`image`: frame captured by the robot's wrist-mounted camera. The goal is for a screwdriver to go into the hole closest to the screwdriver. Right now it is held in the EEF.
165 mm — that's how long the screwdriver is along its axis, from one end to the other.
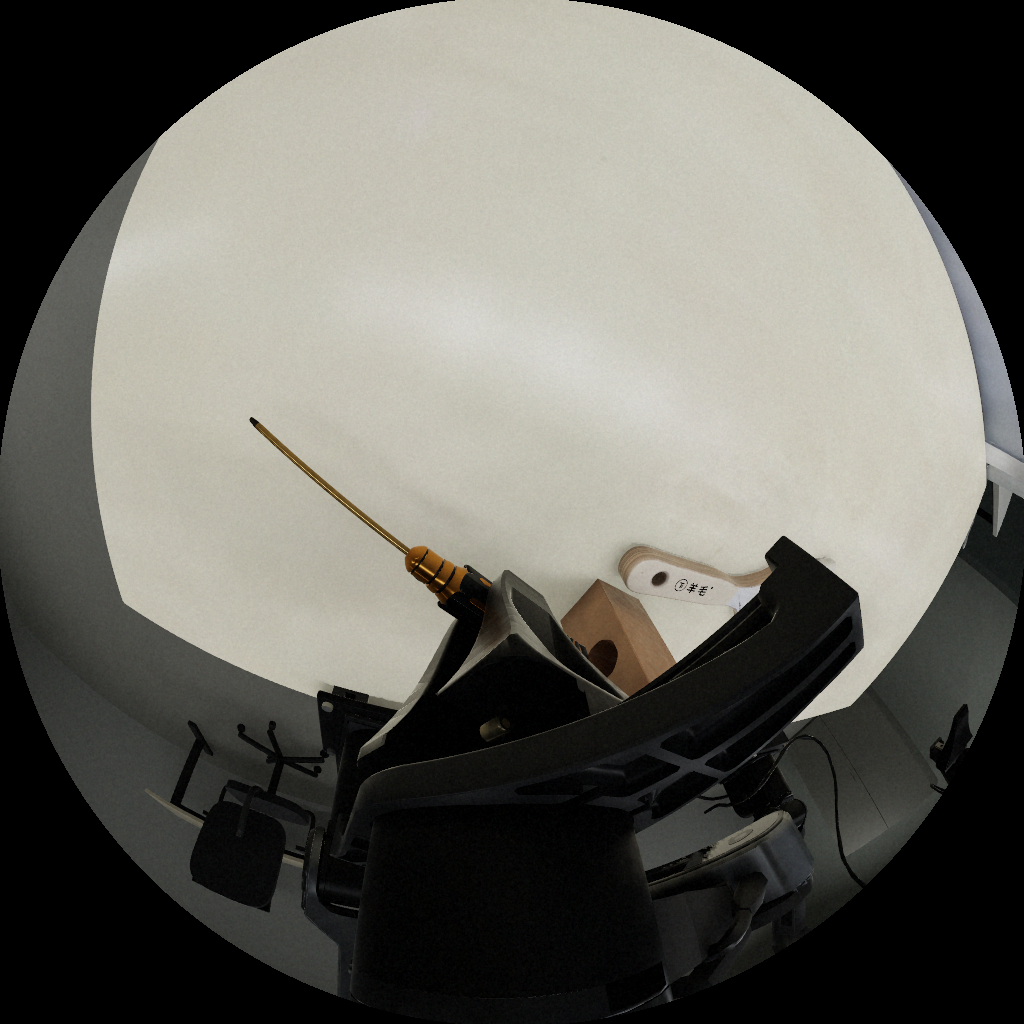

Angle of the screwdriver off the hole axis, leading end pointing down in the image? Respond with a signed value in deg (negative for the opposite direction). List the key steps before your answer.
Leading end at (572, 664)
50 mm back along its center line: (485, 607)
If it were straight, that would be at (473, 628)
The difference has a component of 23.7 px up in the image
At about 2.58 px/mm, that's 23.7 / 2.58 = 9.2 mm
Its rear end leans asin(9.2 / 50) = 11° that way, so its leading end points down in the image
So: 11
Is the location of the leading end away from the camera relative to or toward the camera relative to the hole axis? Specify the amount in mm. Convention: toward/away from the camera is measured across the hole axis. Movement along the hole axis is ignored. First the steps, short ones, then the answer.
Leading end at (572, 664), hole at (600, 660)
Gap along the axis ≈ 28.6 mm
Pushed straight in, it lands at (616, 678)
Its miss has a component of 20.7 px toward the camera
Scale that way ≈ 1.32 px/mm
Offset = 20.7 / 1.32 = 15.7 mm
So: Toward, 15.7 mm
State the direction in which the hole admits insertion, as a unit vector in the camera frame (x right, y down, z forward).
[0.83, 0.46, 0.31]
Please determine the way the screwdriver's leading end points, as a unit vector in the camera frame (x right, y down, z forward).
[0.74, 0.62, 0.26]
